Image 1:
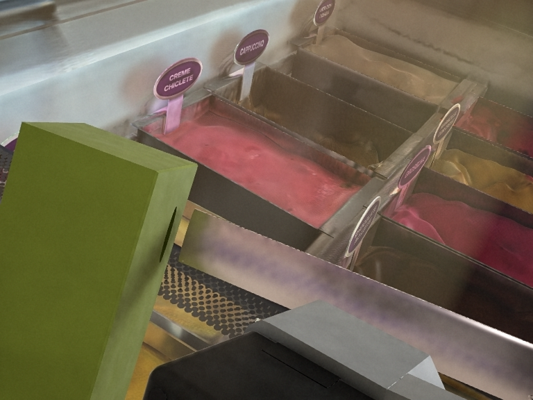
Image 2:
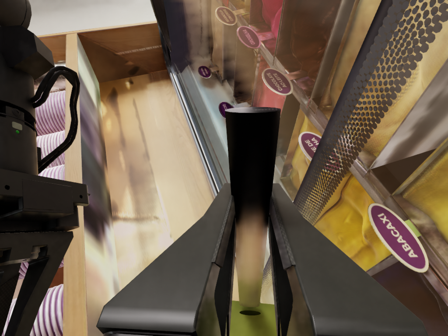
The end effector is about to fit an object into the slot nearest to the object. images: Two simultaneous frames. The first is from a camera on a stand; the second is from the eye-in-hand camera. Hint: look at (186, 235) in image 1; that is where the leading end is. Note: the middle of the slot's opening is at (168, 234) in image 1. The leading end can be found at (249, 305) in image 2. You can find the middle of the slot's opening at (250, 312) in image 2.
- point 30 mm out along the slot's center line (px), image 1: (267, 273)
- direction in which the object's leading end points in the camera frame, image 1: [-0.91, -0.35, 0.22]
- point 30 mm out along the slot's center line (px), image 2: (250, 297)
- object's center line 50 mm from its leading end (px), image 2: (249, 282)
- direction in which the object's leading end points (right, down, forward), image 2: [0.07, 0.68, 0.73]
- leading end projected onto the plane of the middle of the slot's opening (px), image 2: (249, 307)
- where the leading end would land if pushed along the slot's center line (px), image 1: (174, 230)
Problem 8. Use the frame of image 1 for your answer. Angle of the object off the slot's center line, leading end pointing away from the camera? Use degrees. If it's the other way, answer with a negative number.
5
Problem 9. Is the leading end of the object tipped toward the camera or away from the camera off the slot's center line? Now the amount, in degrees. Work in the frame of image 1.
away, 5°
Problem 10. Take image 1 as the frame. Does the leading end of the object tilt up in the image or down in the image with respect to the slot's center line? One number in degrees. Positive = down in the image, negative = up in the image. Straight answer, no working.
-2
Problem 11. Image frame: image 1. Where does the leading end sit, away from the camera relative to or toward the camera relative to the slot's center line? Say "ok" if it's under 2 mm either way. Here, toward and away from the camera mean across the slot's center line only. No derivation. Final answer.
away
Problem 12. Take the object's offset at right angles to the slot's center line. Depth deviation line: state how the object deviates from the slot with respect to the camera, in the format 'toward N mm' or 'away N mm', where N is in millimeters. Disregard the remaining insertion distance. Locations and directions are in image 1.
away 4 mm
